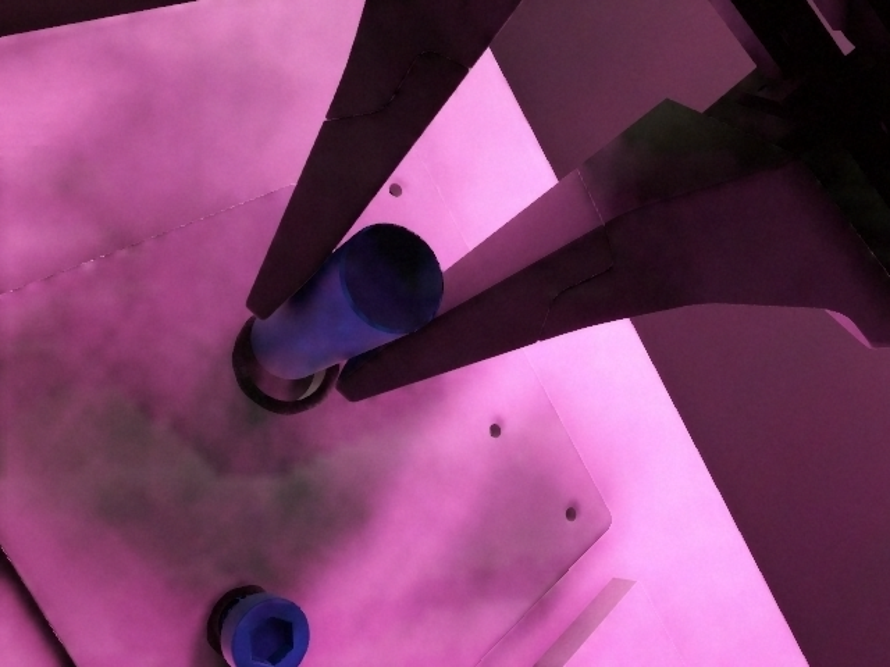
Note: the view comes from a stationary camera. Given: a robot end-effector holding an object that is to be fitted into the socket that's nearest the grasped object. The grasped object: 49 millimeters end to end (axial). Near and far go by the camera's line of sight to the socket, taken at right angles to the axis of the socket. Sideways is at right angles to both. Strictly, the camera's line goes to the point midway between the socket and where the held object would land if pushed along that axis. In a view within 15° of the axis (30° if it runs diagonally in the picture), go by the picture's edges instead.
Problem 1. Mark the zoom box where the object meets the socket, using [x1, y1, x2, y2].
[180, 200, 460, 480]
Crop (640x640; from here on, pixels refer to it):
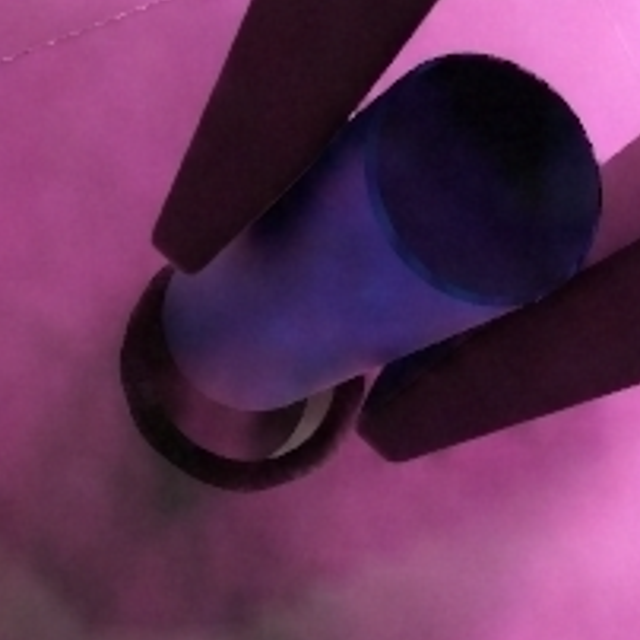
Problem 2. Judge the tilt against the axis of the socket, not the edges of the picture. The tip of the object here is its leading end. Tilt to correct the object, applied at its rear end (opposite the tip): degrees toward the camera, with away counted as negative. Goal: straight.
-2°
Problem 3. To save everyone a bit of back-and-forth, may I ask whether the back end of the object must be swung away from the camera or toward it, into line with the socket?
Away
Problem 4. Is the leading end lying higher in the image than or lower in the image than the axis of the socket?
higher
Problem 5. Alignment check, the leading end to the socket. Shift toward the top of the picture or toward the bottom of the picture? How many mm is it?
down, 3.1 mm
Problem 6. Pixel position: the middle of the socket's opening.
(248, 364)
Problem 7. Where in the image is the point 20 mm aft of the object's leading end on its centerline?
(328, 275)
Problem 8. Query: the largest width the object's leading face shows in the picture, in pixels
183 px
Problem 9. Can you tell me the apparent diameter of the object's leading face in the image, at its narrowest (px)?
172 px
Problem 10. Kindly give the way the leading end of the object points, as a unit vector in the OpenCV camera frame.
[-0.49, 0.19, 0.85]
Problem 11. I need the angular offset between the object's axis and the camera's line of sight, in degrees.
20°
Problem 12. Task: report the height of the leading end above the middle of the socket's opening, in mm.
1.9 mm
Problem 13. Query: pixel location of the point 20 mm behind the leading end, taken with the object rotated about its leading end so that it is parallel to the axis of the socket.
(334, 271)
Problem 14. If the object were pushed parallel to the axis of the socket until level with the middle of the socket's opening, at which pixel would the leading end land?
(245, 325)
